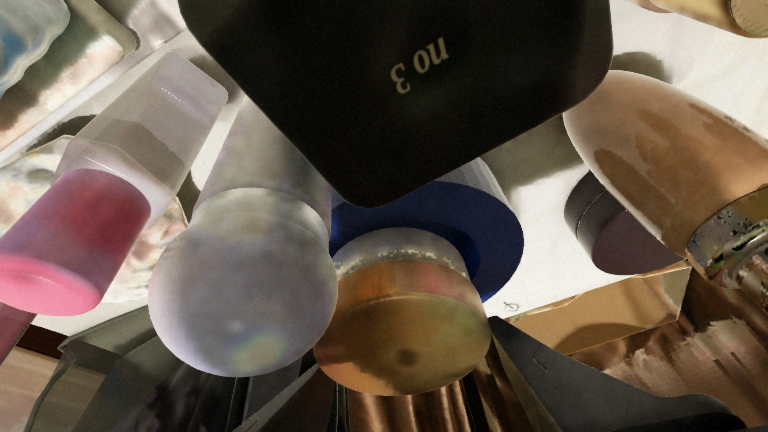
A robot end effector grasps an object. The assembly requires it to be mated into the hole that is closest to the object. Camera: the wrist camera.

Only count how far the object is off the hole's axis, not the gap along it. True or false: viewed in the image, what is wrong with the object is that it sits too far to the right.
False
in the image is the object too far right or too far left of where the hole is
too far left
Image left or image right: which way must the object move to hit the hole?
Image right
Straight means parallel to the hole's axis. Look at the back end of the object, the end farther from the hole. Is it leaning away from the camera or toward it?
Toward it
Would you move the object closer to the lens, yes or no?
No
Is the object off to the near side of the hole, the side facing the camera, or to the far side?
near
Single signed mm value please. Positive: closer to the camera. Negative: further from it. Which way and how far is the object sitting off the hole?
4.4
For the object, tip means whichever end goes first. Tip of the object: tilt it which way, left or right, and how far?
1.6° to the left
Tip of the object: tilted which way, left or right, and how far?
1.6° to the right
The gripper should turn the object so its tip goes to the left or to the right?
So the tip goes to the left.
